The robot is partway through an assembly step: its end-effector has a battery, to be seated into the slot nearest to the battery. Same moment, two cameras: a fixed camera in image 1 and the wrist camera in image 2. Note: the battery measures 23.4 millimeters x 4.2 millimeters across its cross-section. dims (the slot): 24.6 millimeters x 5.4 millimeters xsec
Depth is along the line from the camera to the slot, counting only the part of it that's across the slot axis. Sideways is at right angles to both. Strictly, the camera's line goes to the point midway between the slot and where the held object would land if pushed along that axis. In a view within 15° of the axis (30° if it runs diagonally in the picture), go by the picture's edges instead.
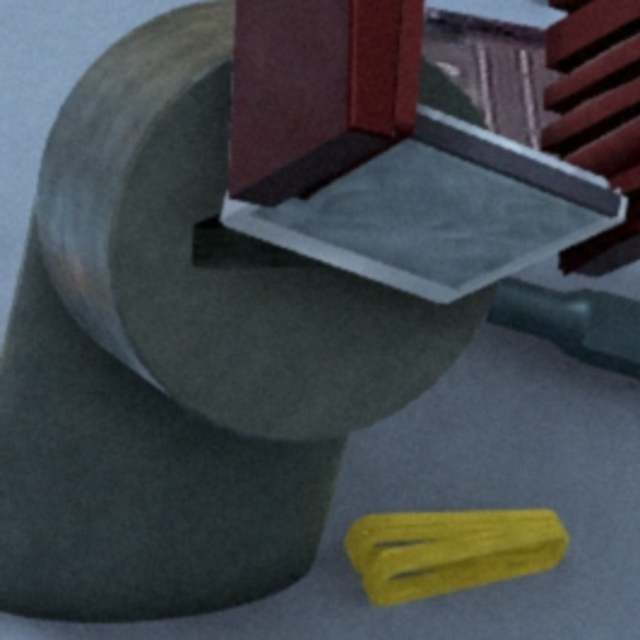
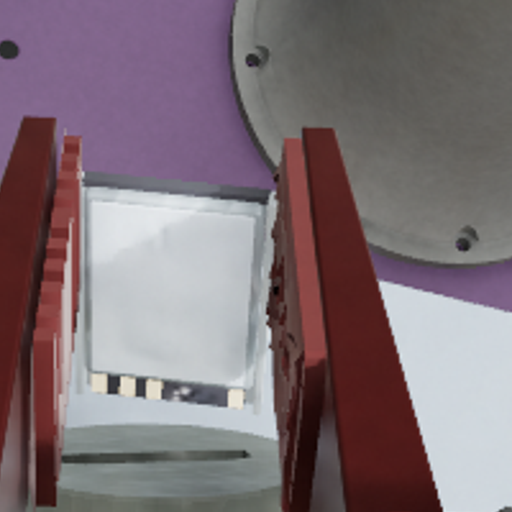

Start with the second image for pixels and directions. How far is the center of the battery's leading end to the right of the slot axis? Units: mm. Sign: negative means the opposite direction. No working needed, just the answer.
1.5

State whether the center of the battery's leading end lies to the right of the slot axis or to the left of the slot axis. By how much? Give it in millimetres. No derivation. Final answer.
1.5 mm right

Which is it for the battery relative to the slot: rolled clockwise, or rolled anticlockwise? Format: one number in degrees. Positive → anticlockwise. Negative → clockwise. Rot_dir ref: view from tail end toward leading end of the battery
-21

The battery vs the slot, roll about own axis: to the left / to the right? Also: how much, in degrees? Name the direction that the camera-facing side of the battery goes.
21 degrees left

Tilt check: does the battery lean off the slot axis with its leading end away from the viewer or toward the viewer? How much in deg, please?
27 degrees away

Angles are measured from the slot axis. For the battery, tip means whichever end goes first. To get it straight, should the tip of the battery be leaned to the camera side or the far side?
Lean it 27° to the camera side.

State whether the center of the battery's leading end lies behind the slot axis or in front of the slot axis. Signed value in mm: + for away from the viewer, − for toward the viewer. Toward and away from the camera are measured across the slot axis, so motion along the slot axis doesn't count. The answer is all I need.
-0.3

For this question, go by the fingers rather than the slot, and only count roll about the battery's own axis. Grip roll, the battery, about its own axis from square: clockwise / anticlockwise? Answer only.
clockwise
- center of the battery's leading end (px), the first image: (337, 249)
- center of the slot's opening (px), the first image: (320, 238)
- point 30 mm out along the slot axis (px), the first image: (456, 310)
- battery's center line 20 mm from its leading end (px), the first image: (446, 192)
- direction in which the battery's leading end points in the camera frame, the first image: [-0.63, 0.26, 0.74]
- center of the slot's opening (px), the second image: (155, 456)
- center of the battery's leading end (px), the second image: (169, 399)
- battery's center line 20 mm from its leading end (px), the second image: (173, 266)
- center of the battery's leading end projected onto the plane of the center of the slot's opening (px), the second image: (167, 457)
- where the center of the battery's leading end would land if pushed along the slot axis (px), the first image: (306, 232)
